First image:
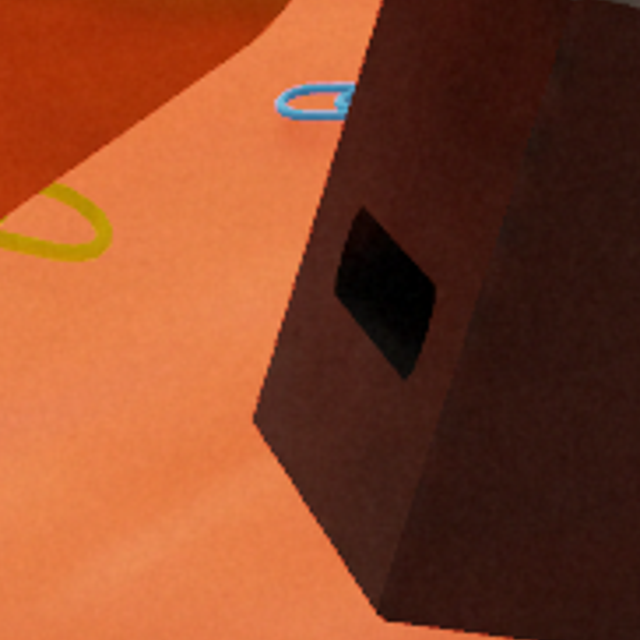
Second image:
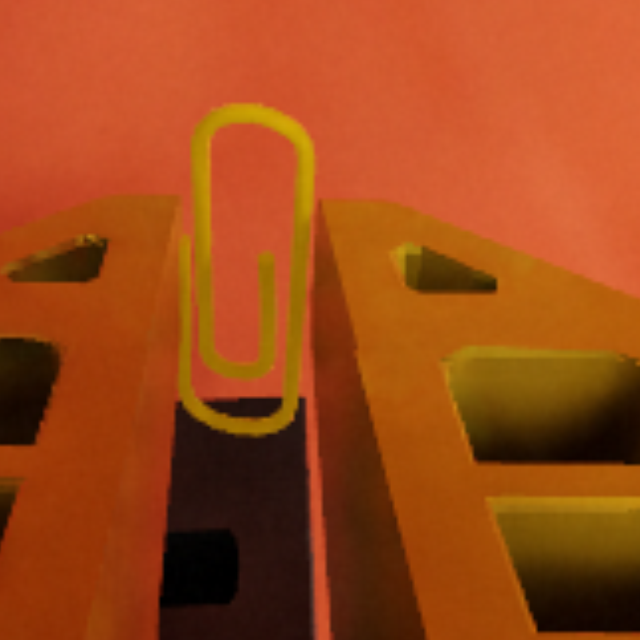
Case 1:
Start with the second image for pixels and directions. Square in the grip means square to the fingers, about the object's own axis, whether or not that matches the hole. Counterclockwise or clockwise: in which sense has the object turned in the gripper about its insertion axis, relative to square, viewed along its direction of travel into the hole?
Clockwise
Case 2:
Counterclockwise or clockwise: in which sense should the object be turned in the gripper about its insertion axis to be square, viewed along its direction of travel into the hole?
Counterclockwise
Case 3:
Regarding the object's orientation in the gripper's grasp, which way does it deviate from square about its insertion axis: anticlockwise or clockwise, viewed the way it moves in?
Clockwise
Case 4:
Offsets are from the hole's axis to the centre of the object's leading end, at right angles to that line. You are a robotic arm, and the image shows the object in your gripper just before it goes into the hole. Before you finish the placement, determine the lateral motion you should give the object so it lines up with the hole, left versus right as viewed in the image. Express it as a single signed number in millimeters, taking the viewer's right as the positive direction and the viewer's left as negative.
-8.1 mm
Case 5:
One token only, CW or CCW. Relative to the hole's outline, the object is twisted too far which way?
CW
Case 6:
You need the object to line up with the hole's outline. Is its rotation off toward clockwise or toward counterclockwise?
It's off toward clockwise.
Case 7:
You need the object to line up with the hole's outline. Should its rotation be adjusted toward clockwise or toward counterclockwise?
It should be adjusted toward counterclockwise.
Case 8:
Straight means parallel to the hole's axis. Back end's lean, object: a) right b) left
a
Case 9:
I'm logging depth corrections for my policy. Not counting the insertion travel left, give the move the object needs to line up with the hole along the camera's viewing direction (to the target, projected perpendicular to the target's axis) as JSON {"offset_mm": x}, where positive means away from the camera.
{"offset_mm": -1.1}
